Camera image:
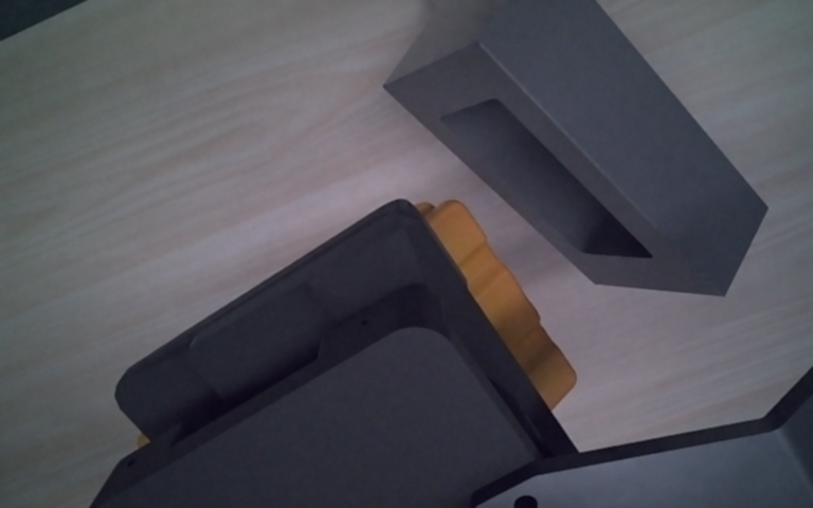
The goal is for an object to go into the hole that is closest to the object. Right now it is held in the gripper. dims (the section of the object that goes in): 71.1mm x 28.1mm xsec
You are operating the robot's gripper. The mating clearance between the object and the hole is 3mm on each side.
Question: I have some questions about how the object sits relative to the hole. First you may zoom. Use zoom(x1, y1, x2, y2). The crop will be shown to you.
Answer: zoom(290, 0, 720, 430)
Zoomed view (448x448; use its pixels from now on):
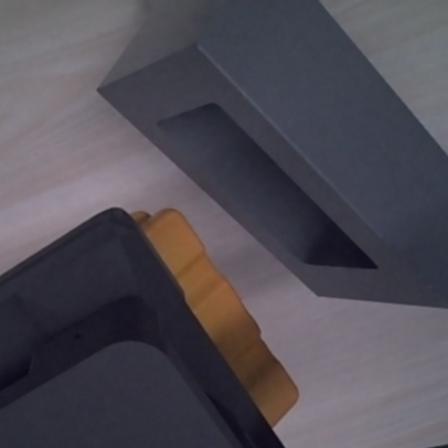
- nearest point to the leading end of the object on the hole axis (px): (208, 292)
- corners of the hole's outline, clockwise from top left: (152, 121), (215, 101), (381, 269), (305, 266)
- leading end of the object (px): (220, 299)
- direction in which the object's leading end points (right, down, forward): [0.73, -0.62, 0.29]
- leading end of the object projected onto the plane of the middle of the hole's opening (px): (278, 202)

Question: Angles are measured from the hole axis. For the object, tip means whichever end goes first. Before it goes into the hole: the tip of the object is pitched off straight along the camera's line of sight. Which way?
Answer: Away from the lens

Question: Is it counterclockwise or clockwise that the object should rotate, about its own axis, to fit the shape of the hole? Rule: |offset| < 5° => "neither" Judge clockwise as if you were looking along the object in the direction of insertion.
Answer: neither

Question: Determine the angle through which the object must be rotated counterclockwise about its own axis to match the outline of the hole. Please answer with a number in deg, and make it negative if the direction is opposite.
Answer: -1.3
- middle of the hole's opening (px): (266, 195)

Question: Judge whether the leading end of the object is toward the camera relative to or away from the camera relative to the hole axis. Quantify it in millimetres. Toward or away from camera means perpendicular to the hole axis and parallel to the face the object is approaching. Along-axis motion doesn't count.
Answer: 0.3 mm away
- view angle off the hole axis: 64.7°
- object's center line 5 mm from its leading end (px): (208, 310)

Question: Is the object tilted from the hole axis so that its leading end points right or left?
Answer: right

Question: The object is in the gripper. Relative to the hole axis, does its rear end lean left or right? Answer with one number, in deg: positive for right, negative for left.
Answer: -15.1
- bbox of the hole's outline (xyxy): [152, 101, 381, 269]

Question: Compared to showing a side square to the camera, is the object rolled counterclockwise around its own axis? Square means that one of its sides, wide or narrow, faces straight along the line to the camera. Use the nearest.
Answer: no
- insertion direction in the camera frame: [0.53, -0.81, 0.25]
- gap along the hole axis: 36.3 mm

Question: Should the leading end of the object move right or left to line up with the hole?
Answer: left

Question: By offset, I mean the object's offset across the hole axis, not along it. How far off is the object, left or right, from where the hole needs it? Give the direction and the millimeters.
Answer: 4.2 mm right
